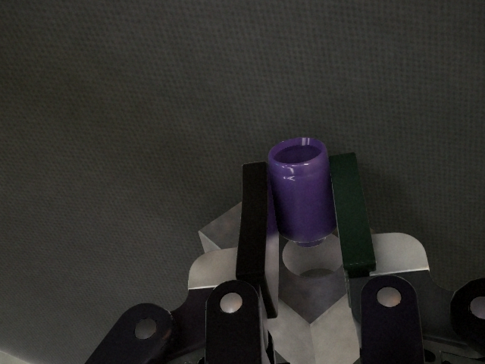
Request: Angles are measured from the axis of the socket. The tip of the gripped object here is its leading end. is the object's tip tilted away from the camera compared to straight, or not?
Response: no
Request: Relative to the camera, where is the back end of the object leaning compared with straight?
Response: Away from the camera
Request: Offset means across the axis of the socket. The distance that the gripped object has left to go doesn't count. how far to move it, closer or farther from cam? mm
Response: closer, 2.8 mm
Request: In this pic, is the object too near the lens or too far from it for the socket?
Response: Too far
